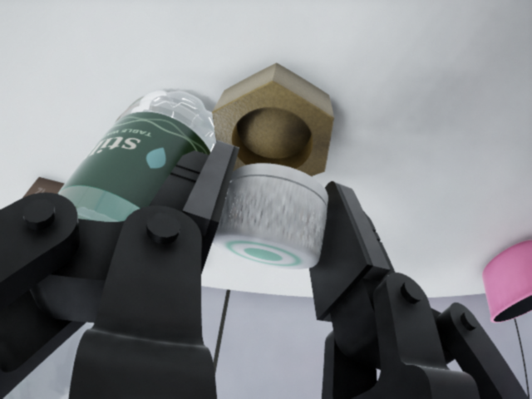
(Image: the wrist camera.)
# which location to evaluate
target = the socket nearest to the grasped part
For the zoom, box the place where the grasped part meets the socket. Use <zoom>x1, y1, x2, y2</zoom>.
<zoom>160, 0, 450, 290</zoom>
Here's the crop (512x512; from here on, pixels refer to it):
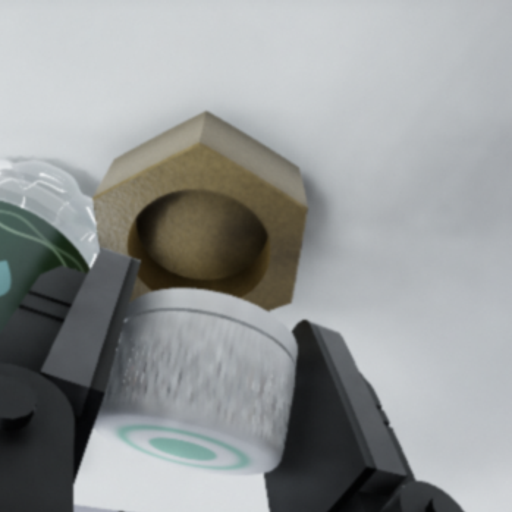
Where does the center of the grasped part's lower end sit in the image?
[208, 339]
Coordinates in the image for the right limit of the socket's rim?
[269, 262]
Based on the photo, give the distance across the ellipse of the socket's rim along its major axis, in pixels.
144
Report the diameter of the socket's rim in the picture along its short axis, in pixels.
116
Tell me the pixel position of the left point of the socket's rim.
[127, 245]
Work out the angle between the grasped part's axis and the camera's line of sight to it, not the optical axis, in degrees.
62
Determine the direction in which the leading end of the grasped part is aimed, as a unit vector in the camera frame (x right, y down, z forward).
[0.22, -0.87, 0.43]
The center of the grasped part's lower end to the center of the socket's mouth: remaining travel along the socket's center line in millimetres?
37.6 mm
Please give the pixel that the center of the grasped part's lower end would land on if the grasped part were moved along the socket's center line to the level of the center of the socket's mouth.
[220, 222]
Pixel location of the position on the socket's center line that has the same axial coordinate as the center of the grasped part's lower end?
[180, 371]
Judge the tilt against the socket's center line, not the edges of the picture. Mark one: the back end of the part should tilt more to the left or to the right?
right
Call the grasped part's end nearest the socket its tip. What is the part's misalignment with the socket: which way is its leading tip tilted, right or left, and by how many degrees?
Right, 6 degrees
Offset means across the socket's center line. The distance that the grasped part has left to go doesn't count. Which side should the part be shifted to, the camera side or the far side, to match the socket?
The far side, 9.2 mm.
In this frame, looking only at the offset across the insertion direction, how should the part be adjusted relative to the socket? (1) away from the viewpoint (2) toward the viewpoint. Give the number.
1
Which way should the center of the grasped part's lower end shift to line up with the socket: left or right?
left
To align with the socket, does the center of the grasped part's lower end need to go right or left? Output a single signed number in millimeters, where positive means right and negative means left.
-4.2
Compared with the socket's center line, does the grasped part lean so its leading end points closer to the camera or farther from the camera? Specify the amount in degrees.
17° closer
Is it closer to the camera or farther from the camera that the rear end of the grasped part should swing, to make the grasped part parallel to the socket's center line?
closer
